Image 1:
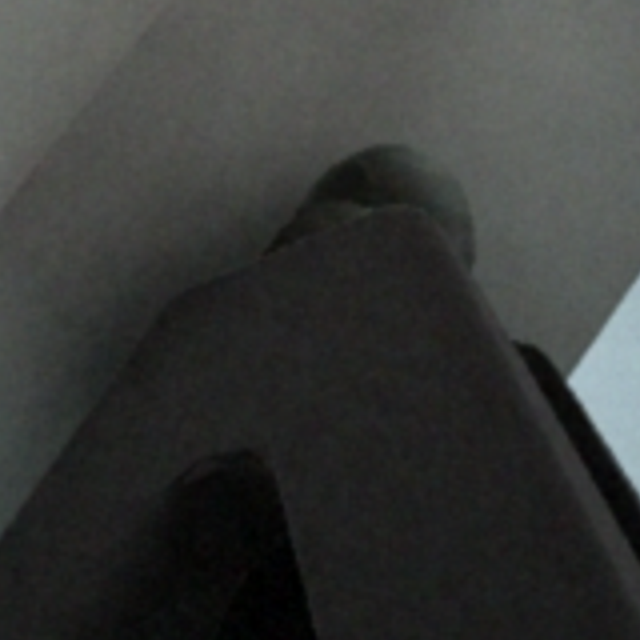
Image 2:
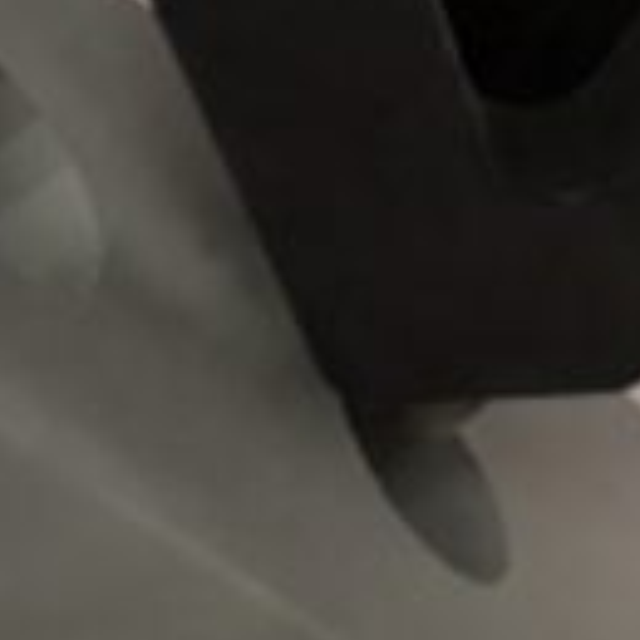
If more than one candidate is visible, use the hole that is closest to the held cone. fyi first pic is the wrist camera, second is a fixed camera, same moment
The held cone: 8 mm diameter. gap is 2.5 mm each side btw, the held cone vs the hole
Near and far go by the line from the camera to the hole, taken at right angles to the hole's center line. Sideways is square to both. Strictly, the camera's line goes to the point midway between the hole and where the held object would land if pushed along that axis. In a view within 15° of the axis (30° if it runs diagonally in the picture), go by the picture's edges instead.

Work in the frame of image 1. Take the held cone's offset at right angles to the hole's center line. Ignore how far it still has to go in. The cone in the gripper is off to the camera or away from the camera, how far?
To the camera, 4.1 mm.
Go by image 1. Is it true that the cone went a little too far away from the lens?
No
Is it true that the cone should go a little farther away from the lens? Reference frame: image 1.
Yes
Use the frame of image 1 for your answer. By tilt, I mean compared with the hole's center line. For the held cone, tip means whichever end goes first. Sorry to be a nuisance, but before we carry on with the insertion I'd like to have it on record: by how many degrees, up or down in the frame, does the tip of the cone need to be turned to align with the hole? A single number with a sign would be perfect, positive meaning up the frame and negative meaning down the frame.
-10°
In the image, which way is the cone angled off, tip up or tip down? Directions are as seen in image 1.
Tip up
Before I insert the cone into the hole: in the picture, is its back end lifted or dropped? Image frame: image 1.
Dropped
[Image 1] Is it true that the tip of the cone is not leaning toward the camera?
Yes
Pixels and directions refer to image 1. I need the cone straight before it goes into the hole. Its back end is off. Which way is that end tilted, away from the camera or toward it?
Toward the camera.
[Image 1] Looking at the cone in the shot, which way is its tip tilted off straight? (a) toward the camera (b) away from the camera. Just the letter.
b
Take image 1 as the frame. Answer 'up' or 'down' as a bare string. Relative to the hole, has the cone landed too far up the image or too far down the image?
down
